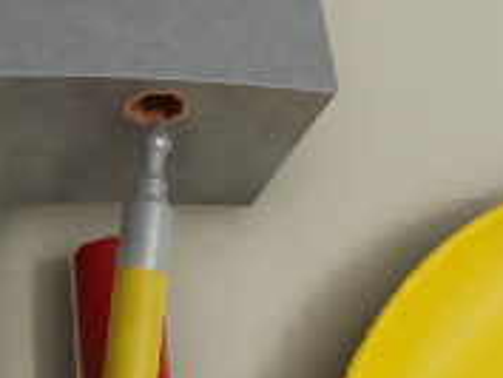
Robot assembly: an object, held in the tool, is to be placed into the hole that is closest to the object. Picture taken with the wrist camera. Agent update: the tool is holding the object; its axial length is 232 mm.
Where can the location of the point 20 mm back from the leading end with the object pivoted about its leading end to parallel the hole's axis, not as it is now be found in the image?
x=166, y=218

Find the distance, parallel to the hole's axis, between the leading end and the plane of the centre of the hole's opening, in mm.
3.5 mm

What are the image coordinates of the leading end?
x=157, y=123

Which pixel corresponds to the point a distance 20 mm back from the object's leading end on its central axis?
x=146, y=221

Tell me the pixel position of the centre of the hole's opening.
x=156, y=108

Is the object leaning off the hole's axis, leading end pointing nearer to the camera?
yes

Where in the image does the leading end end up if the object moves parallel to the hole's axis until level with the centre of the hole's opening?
x=155, y=107
